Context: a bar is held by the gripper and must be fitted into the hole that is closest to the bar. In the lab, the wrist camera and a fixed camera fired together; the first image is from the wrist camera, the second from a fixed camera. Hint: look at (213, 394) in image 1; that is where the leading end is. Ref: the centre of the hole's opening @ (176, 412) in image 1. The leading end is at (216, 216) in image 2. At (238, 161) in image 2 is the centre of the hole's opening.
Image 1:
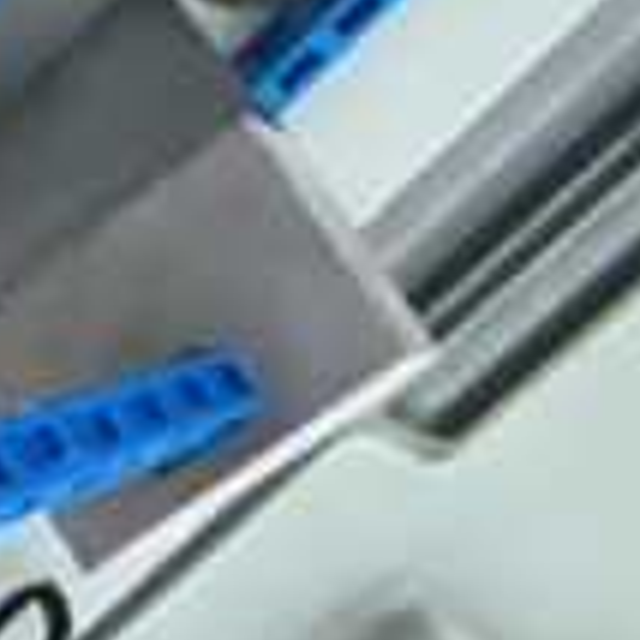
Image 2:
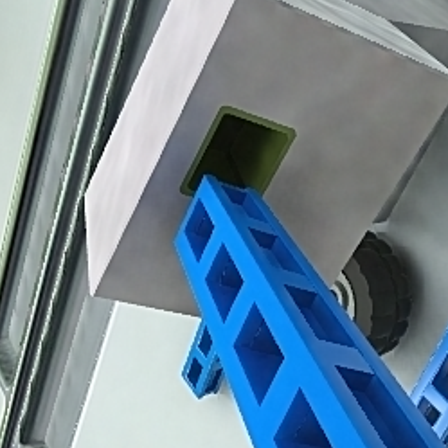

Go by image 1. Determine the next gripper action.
Swing the bar's back end 7 deg up in the image and 7 deg closer to the camera, pivoting on its leading end. Move the bar 1.8 mm down in the image and 5.8 mm farther from the camera. Then guide it straight in.
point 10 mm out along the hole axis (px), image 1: (152, 413)
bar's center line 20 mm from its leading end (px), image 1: (143, 420)
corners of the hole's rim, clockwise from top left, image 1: (116, 406), (194, 350), (239, 418), (159, 473)
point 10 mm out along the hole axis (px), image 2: (257, 205)
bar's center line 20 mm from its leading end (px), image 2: (263, 303)
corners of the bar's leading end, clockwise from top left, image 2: (203, 172), (259, 191), (227, 258), (172, 242)
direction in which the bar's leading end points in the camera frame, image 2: [-0.28, -0.32, 0.90]
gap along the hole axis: 4.8 mm
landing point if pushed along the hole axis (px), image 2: (209, 195)
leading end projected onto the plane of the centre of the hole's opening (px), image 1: (223, 393)
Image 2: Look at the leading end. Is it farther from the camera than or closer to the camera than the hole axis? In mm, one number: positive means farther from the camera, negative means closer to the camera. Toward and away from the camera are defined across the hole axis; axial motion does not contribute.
3.3
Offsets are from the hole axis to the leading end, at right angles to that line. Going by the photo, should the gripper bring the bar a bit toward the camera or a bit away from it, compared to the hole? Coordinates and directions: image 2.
A bit toward the camera, 3.3 mm.
